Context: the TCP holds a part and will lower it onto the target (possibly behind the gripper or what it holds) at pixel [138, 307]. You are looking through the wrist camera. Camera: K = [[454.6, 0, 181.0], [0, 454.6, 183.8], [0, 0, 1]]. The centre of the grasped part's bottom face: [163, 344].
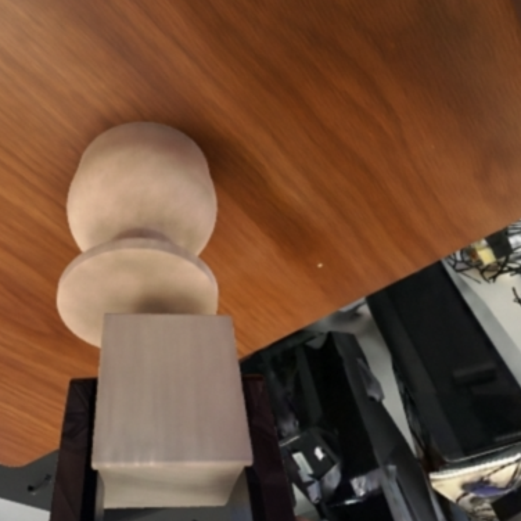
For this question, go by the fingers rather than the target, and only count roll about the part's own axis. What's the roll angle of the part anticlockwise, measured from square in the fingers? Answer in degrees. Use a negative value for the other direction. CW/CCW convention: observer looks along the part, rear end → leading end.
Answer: -3.0
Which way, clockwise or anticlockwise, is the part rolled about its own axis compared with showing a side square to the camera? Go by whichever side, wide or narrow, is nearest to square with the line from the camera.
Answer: Clockwise
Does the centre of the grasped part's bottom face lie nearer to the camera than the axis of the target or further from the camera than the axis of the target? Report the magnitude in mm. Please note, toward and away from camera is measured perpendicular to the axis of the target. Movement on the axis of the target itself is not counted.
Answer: Further, 2 mm
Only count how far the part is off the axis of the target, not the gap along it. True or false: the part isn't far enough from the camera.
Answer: False
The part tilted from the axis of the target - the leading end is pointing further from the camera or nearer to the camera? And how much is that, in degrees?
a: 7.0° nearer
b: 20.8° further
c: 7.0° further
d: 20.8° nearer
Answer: a
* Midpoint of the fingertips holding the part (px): [165, 398]
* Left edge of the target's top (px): [56, 307]
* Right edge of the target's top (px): [218, 307]
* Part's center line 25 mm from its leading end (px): [164, 462]
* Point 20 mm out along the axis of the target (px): [134, 381]
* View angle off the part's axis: 62.1°
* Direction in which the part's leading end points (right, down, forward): [-0.04, -0.68, 0.73]
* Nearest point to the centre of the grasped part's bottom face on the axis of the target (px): [136, 339]
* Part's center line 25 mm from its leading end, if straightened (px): [163, 456]
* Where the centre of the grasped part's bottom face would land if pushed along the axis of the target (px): [162, 312]
